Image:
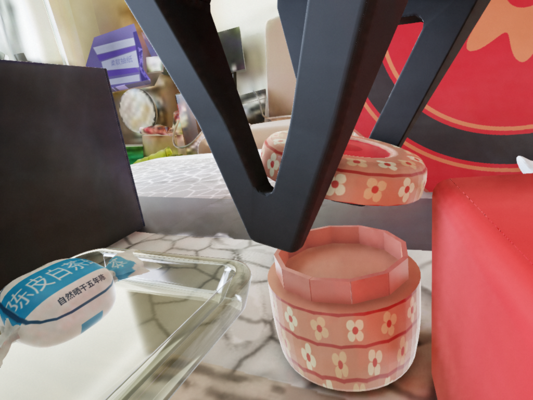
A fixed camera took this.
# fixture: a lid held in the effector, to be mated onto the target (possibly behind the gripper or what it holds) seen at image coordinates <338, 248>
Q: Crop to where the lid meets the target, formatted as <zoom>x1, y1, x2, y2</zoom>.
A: <zoom>190, 30, 490, 330</zoom>
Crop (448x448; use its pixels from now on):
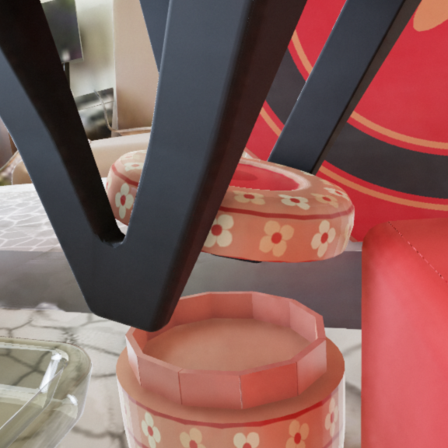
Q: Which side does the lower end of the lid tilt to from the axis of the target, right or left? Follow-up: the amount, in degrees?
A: Left, 15 degrees
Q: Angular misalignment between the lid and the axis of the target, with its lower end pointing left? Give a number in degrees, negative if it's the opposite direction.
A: +15
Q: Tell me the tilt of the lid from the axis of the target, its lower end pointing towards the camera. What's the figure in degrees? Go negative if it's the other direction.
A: -3
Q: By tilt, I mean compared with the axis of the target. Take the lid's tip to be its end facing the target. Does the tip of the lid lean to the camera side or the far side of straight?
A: It leans to the far side, by 3°.
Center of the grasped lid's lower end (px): x=221, y=215
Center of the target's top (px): x=221, y=325
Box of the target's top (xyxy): [126, 290, 325, 375]
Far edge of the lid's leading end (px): x=219, y=189
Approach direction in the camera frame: [0.13, 0.95, 0.27]
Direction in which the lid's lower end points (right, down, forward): [-0.12, 0.92, 0.37]
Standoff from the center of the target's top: 22.7 mm
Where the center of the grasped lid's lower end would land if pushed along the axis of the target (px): x=229, y=323
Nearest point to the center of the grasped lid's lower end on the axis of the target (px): x=213, y=216
